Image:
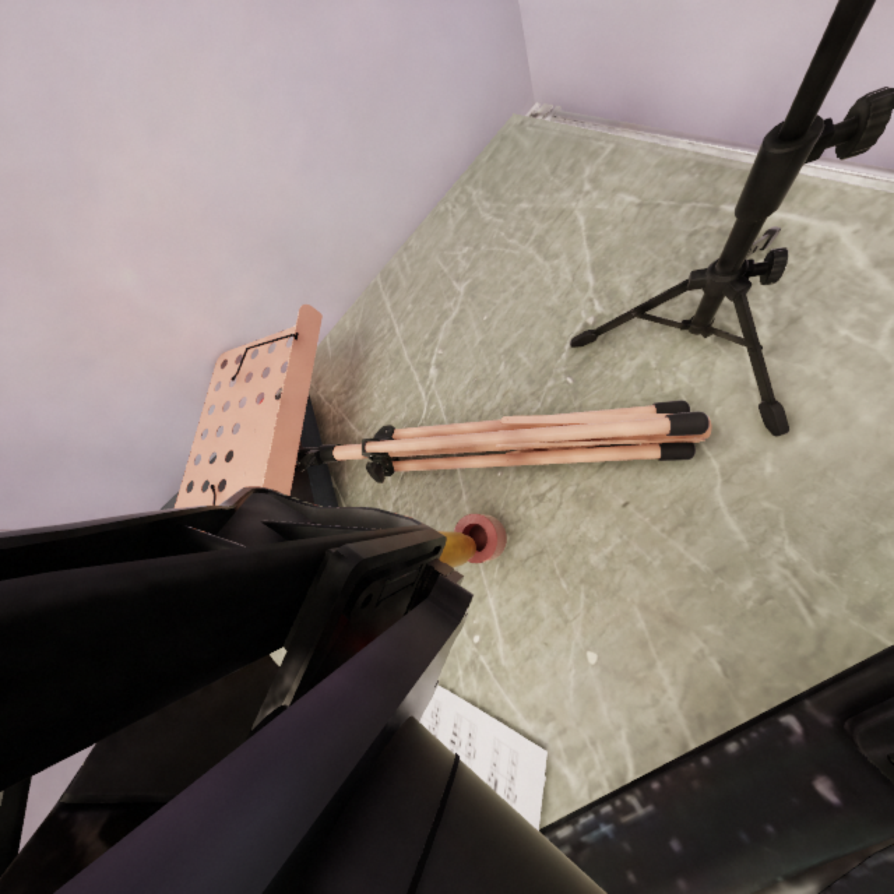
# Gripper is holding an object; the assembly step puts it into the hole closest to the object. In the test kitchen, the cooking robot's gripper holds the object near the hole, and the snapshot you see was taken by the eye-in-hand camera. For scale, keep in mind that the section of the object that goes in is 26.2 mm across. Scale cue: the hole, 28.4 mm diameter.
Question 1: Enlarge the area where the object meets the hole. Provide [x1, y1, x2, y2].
[400, 470, 540, 610]
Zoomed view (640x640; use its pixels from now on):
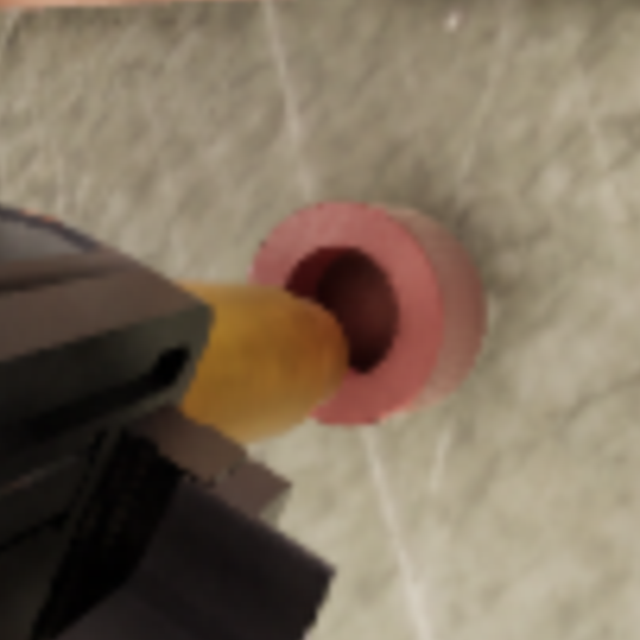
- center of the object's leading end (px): x=300, y=354
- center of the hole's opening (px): x=338, y=311
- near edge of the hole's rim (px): x=398, y=304
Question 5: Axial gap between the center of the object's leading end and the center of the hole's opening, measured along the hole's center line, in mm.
Unclear from this far: about 0 to 7 mm. A closer look would settle it.
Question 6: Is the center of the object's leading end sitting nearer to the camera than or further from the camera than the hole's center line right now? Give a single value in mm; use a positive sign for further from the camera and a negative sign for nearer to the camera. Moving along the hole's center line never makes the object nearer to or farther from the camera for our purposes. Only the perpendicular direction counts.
+10
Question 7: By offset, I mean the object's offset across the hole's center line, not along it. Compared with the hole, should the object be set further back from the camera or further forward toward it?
Further forward
